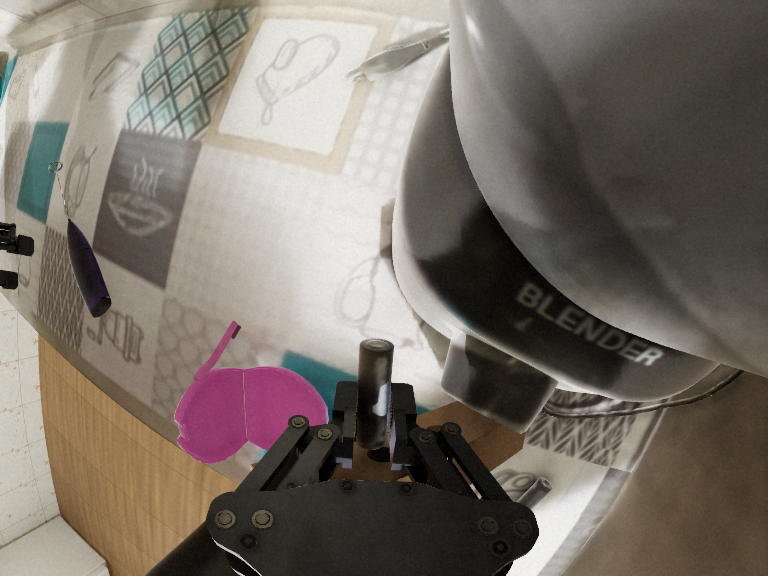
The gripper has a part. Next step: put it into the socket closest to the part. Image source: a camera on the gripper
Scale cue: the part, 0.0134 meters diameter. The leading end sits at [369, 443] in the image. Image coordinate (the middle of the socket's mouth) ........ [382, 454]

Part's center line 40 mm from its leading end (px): [375, 362]
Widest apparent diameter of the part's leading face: 30 px
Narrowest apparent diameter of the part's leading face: 18 px
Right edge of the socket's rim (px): [399, 455]
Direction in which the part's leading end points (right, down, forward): [-0.07, 0.97, 0.24]
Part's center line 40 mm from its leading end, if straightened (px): [374, 356]
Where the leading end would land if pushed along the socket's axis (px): [369, 455]

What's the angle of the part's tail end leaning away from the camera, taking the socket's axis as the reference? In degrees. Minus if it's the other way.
-9

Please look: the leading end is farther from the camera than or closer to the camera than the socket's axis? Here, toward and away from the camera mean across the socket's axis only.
Closer

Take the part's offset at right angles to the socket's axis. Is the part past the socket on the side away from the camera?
No

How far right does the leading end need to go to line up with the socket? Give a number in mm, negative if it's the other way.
6.1

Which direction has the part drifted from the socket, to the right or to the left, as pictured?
It has drifted to the left.

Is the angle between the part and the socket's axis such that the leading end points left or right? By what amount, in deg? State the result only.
Left, 1°

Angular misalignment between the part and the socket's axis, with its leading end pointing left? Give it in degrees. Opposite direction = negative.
1
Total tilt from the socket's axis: 9°
